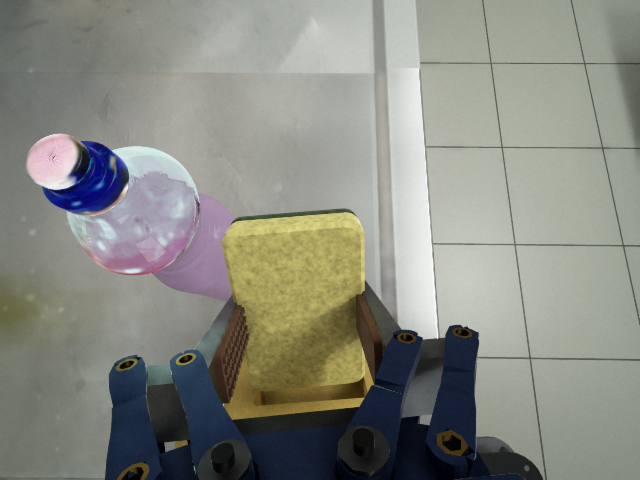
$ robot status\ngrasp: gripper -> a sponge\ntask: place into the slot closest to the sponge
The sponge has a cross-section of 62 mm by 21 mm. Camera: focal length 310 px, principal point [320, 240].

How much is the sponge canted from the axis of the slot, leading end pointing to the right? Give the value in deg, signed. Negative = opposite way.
0.8
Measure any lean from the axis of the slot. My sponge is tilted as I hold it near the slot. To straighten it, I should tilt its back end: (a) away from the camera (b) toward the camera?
a
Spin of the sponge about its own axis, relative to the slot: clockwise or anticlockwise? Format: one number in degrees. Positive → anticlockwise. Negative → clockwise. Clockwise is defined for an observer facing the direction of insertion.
1.4
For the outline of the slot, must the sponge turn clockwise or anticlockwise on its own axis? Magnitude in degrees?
Clockwise, 1.4 degrees
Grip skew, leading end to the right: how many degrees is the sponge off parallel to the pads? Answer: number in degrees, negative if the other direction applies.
0.1
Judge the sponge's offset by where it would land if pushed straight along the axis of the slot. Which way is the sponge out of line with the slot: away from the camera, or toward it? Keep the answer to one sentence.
It is out of line away from the camera.
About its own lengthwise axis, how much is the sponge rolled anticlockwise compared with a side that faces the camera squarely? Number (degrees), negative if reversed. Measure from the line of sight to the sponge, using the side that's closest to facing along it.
-3.0
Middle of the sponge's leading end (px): [308, 374]
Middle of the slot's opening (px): [311, 387]
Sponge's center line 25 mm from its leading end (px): [305, 340]
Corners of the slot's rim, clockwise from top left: [259, 379], [362, 371], [369, 397], [252, 406]
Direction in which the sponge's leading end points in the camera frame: [0.06, 0.91, 0.41]
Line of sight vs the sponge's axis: 42.6 degrees
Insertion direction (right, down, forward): [0.07, 0.98, 0.21]
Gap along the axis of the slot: 0.73 cm
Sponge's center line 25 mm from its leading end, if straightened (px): [305, 335]
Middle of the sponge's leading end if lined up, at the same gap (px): [310, 376]
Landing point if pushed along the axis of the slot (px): [309, 385]
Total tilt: 12.1 degrees
